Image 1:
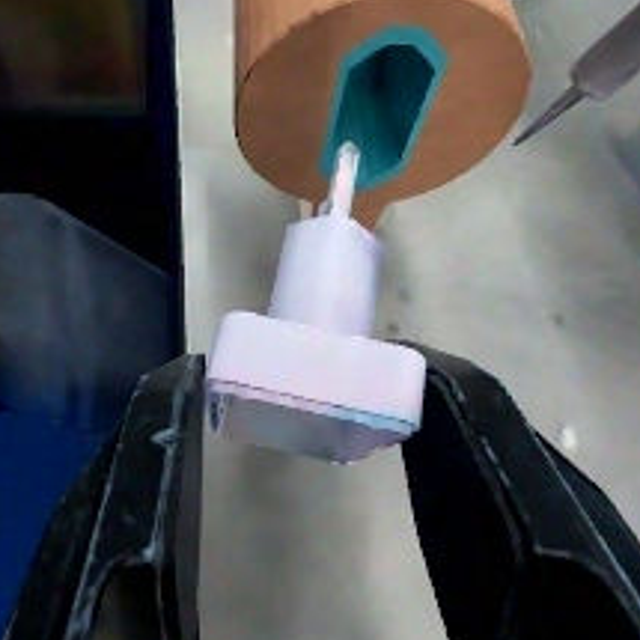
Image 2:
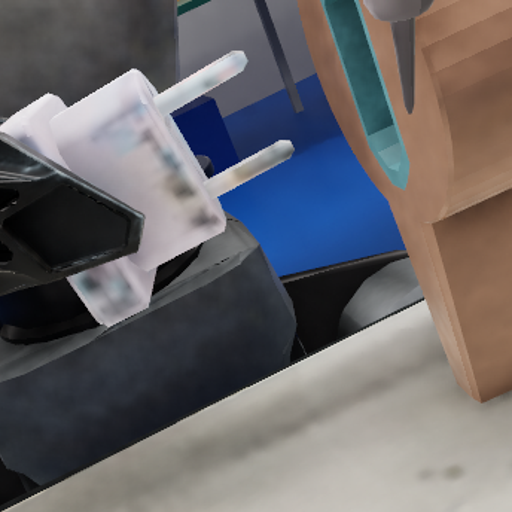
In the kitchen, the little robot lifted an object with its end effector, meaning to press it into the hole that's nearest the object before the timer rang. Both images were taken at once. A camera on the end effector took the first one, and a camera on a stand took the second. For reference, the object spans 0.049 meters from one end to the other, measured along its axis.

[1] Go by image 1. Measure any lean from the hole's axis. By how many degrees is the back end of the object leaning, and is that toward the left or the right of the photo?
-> 13.9°, toward the left.
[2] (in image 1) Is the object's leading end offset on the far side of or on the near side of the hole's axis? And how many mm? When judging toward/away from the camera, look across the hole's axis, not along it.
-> near side, 4 mm
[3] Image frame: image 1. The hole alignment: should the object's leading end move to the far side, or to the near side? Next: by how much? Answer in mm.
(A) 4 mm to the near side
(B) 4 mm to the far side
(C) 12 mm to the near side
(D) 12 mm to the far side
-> B
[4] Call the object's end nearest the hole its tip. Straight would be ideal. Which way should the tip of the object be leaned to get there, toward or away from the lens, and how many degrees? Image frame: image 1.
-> Away from the lens, 3.1°
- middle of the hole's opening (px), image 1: (376, 121)
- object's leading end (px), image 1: (338, 176)
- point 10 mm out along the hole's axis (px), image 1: (382, 159)
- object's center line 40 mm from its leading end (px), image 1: (301, 382)
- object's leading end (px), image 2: (269, 101)
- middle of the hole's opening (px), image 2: (362, 75)
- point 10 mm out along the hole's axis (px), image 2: (310, 99)
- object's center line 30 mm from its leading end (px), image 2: (133, 178)
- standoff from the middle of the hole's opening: 15 mm
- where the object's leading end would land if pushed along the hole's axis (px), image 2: (343, 67)
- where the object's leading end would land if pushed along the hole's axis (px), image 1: (332, 117)
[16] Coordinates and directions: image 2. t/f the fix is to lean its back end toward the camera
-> true
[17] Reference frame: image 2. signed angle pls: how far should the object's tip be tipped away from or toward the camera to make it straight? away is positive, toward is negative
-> +13.5°
